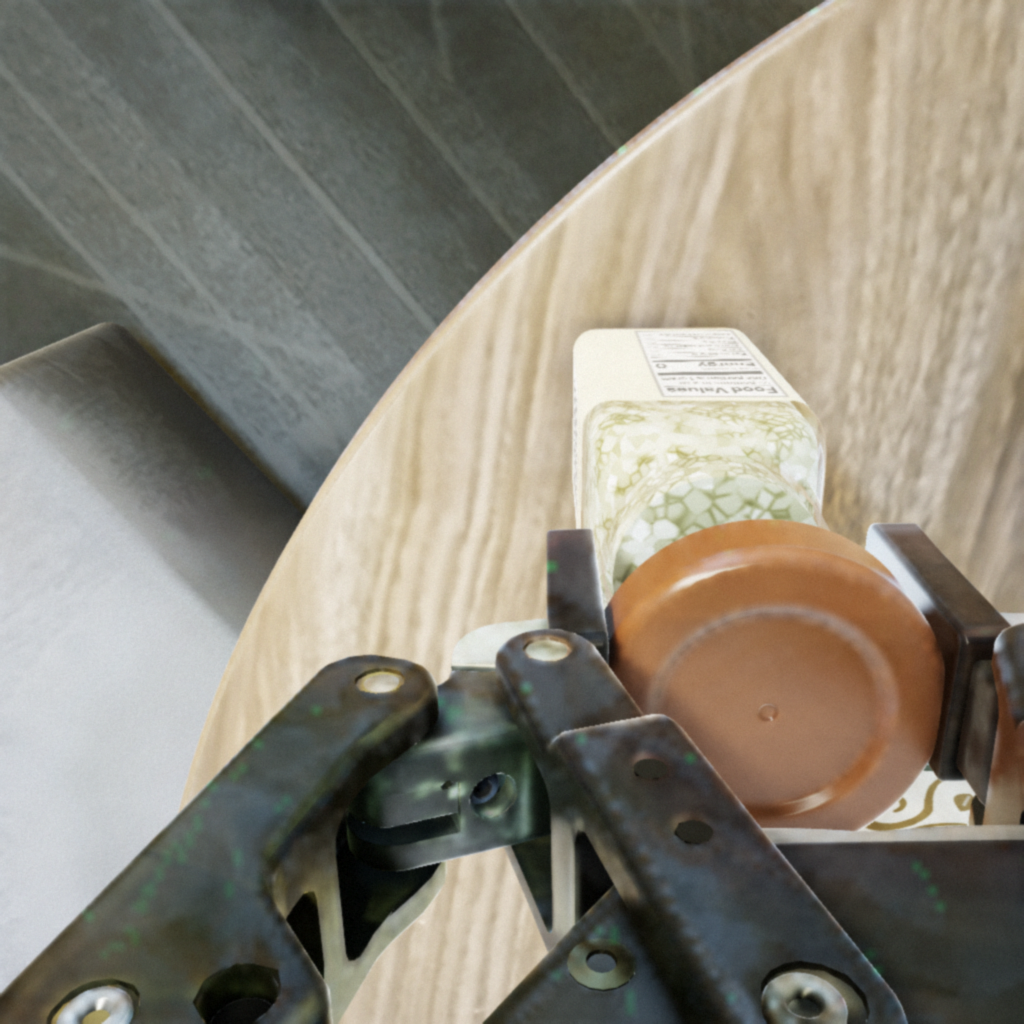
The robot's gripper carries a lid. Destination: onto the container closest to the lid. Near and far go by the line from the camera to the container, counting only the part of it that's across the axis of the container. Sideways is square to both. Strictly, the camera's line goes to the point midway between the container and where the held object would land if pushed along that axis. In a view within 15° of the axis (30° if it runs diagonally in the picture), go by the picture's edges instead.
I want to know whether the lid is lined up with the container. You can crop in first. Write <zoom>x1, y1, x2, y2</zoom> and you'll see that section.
<zoom>410, 350, 990, 930</zoom>
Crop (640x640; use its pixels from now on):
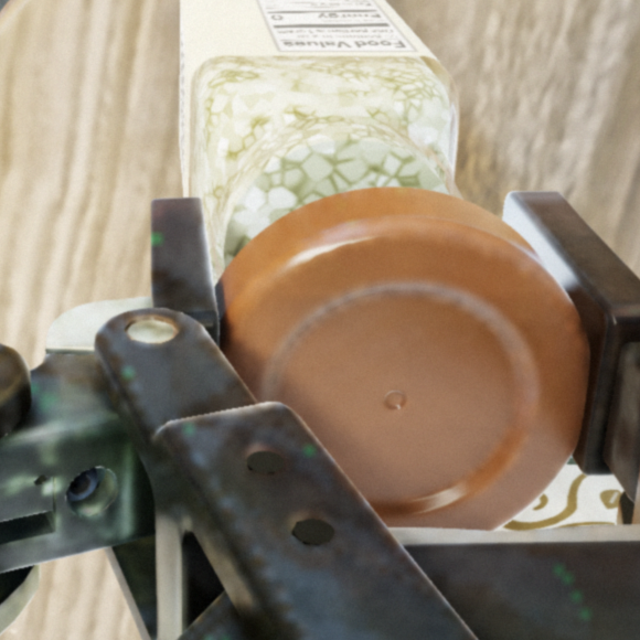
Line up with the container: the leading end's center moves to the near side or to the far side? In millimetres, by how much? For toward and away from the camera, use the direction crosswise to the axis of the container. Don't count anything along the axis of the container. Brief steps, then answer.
Leading end at [378, 355], container at [342, 254]
Gap along the axis ≈ 25.5 mm
Pushed straight on, it lands at [345, 268]
Its miss has a component of 13.9 px to the far side
Scale that way ≈ 6.34 px/mm
Offset = 13.9 / 6.34 = 2.2 mm
Answer: 2.2 mm to the near side
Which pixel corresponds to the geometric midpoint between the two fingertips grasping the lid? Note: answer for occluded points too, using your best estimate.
[344, 253]
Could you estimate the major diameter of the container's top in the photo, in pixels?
262
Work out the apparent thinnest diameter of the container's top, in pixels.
230
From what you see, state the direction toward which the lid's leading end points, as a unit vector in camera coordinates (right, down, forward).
[0.03, -0.34, 0.94]
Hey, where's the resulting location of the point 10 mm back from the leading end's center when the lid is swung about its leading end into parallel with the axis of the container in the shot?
[394, 397]
